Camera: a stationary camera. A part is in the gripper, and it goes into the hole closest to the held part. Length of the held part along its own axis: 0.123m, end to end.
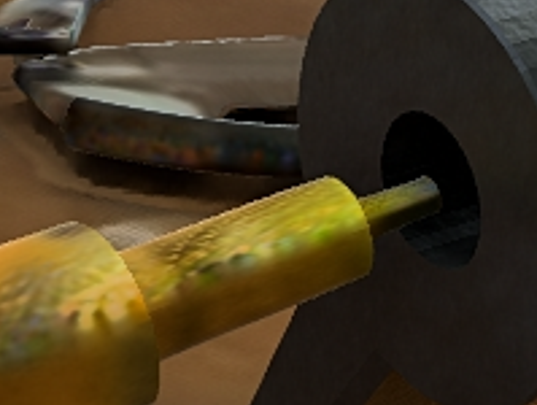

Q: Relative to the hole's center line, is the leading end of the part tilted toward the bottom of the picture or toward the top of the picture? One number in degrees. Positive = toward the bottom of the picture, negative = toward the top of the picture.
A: -3

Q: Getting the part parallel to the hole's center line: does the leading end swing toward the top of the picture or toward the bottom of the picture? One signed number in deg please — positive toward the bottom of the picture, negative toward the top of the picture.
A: 3

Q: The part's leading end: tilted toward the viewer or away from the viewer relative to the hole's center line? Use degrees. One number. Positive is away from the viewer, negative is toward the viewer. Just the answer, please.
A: -4

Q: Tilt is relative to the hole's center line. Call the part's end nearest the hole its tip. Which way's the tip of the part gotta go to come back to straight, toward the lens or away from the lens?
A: Away

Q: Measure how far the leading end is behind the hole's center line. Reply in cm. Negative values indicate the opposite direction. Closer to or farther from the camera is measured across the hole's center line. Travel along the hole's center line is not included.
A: 0.0

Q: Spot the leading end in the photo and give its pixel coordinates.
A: (430, 194)

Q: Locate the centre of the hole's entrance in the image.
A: (430, 192)

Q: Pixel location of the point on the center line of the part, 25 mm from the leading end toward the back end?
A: (230, 270)

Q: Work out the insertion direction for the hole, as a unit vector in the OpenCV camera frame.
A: [0.78, -0.26, 0.57]

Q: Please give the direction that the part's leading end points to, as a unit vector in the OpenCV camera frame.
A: [0.80, -0.32, 0.51]

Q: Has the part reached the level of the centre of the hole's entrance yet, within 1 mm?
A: Yes

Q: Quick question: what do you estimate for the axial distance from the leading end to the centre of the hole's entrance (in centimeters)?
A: 0.0

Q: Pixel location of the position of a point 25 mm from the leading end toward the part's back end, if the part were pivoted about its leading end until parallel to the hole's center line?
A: (232, 254)

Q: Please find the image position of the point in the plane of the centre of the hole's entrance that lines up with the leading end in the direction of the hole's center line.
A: (433, 193)

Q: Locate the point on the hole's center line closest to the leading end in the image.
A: (427, 193)
